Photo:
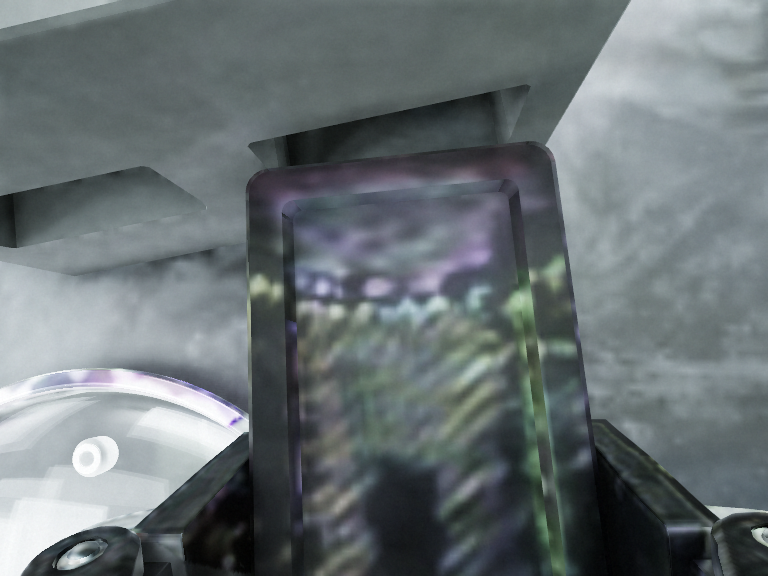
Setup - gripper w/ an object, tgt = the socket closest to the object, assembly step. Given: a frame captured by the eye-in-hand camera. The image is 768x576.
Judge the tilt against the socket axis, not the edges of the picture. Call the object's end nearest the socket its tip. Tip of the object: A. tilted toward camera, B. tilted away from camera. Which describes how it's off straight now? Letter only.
B
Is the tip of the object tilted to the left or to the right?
The tip is tilted to the right.
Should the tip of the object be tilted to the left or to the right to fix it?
The tip should be tilted to the left.
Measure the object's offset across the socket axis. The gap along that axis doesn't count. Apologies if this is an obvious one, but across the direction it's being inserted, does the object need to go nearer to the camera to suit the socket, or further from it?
further
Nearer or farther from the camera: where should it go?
farther
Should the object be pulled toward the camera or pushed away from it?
pushed
